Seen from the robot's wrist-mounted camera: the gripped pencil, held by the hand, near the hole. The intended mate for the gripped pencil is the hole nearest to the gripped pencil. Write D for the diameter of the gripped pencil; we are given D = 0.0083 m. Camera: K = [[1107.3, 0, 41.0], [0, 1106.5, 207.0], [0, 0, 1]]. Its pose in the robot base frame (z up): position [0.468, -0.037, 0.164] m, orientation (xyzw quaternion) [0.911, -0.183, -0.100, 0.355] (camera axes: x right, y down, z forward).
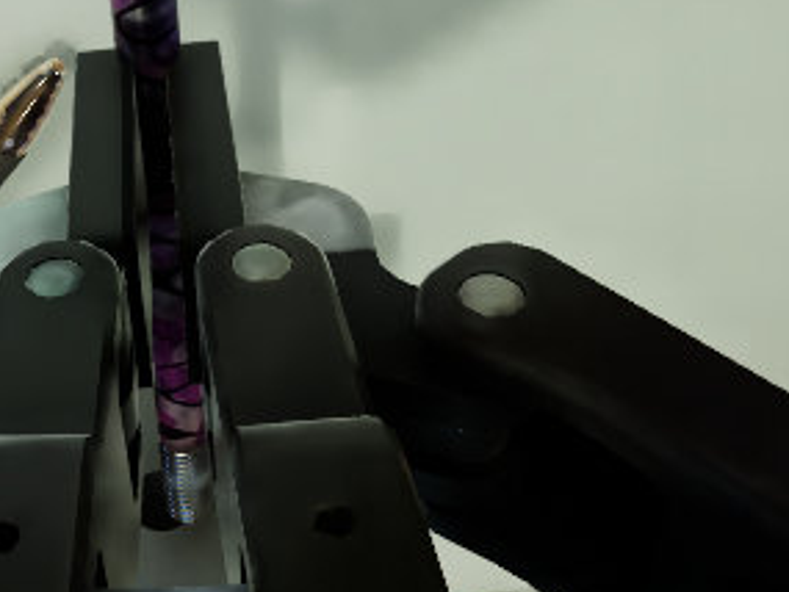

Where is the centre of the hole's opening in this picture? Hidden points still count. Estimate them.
(161, 500)

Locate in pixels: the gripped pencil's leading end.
(190, 506)

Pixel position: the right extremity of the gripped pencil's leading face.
(215, 504)

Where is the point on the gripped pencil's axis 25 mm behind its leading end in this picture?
(181, 407)

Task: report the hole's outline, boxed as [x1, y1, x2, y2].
[127, 470, 196, 531]

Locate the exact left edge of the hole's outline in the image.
(127, 503)

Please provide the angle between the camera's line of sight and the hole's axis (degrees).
32.2

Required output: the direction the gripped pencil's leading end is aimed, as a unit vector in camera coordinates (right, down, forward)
[0.14, 0.78, 0.61]

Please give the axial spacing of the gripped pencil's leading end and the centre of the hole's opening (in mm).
0.4

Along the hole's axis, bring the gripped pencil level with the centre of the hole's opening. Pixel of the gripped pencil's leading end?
(190, 508)

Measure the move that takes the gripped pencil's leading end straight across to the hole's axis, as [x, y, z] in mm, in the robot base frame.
[-4.7, 1.3, -1.7]

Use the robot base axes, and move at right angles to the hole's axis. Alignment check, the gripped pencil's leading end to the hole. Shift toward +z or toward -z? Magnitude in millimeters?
1.7 mm -z

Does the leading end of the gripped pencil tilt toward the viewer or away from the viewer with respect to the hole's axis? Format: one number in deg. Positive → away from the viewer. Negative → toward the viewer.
-4.9

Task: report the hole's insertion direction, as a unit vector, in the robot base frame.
[-0.27, -0.96, 0.00]

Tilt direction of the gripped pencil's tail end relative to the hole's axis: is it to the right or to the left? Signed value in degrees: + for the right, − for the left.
0.5

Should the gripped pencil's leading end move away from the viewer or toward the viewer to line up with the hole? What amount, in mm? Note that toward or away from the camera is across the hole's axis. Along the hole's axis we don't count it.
2.0 mm away

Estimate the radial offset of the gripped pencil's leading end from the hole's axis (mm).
5.1

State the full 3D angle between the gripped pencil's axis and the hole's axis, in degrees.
5.0
